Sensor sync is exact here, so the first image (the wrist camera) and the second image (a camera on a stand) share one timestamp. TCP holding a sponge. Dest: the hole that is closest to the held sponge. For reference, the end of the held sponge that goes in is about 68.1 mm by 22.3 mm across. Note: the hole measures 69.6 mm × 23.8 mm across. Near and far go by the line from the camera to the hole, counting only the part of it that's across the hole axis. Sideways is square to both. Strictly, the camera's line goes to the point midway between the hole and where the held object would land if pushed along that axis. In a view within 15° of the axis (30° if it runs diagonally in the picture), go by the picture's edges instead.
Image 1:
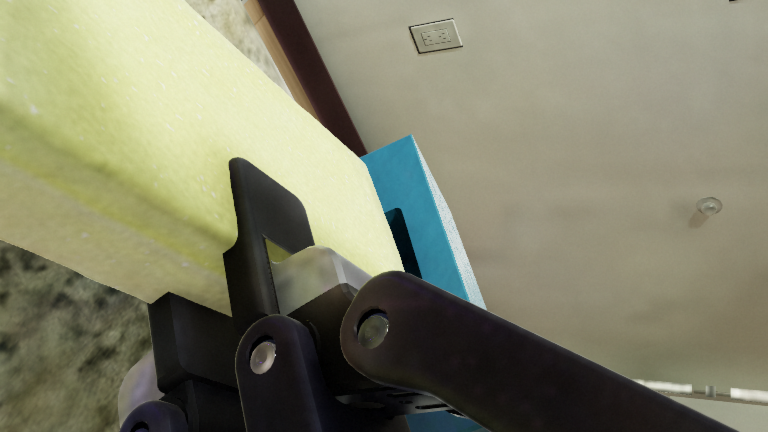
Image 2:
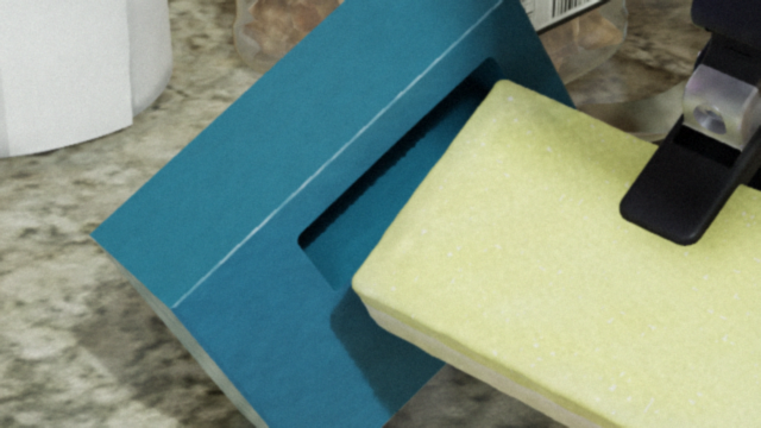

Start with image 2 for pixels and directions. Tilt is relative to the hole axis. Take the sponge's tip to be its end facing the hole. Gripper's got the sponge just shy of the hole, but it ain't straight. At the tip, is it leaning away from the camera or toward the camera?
Toward
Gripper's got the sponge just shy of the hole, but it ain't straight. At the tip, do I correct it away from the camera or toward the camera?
Away
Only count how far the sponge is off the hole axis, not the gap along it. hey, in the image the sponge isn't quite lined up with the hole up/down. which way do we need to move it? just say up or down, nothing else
up
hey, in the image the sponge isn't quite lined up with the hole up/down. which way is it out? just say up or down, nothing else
down
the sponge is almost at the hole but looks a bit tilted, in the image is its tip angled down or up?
its tip is angled down.
